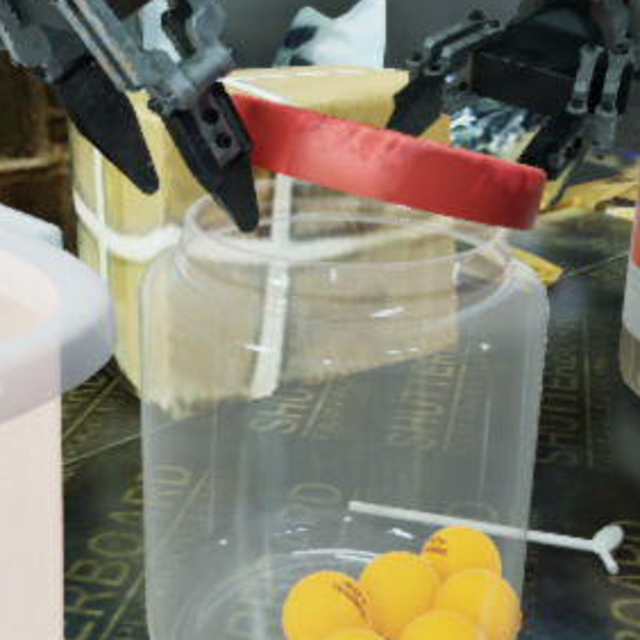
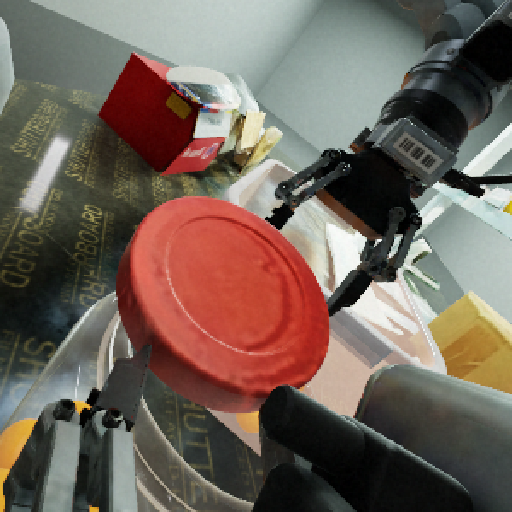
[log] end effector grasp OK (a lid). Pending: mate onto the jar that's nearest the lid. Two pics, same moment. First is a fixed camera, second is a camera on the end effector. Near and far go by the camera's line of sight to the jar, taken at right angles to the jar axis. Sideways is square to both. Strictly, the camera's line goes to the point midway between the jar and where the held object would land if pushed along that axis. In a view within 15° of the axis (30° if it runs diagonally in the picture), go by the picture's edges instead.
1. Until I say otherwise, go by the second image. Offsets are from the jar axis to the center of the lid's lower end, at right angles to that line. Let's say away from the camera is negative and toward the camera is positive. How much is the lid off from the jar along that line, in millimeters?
-11.0 mm
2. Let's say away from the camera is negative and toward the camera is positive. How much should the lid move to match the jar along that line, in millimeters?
+11.0 mm
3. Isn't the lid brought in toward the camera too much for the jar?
No
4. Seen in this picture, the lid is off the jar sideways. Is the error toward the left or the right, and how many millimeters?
Toward the left, 33.1 mm
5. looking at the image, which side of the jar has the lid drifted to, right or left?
left
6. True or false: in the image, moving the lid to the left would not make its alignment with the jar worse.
False
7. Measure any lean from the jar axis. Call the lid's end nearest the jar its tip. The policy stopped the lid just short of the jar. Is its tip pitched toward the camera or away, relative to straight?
Its tip is pitched away from the camera.
